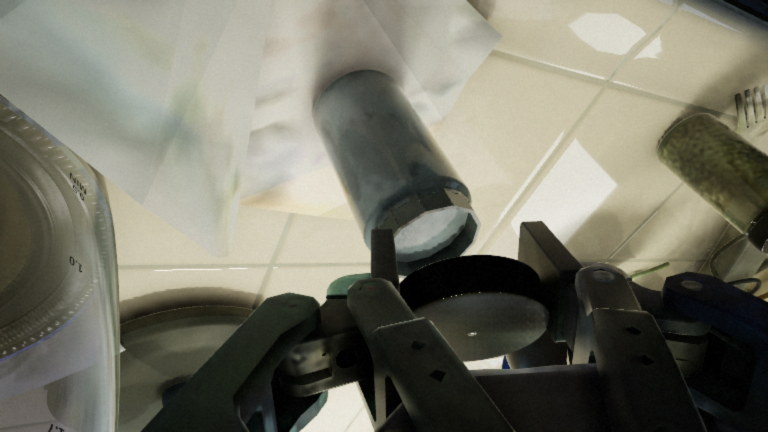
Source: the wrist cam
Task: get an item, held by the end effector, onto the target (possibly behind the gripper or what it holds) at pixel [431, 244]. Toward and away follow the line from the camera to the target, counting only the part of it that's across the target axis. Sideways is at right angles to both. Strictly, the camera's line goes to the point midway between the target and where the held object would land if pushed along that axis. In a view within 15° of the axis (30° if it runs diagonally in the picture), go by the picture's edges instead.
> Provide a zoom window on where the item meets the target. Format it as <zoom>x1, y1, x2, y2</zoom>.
<zoom>300, 130, 570, 400</zoom>
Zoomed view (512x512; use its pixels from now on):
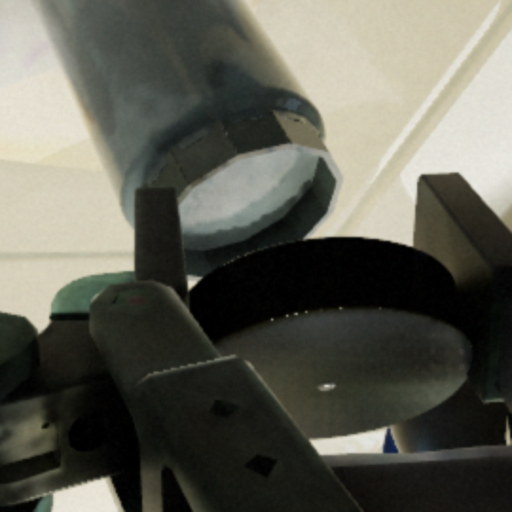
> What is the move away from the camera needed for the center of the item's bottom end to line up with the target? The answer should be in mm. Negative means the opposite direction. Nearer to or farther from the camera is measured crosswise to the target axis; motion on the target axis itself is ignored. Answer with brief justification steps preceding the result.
Leading end at [314, 312], target at [250, 217]
Gap along the axis ≈ 28.4 mm
Pushed straight on, it lands at [242, 184]
Its miss has a component of 33.0 px toward the camera
Scale that way ≈ 3.09 px/mm
Offset = 33.0 / 3.09 = 10.7 mm
Answer: 10.7
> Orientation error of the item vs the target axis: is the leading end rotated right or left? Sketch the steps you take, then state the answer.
Leading end at [314, 312]
10 mm back along its center line: [323, 370]
If it were straight, that would be at [343, 365]
The difference has a component of 19.9 px left
At about 6.59 px/mm, that's 19.9 / 6.59 = 3.0 mm
Its rear end leans asin(3.0 / 10) = 17° that way, so its leading end points right
Answer: Right
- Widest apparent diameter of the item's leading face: 283 px
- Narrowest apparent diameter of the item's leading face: 136 px
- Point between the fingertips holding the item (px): [293, 231]
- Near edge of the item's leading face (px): [279, 242]
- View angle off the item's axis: 62°
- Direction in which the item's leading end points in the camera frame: [-0.04, -0.79, 0.62]
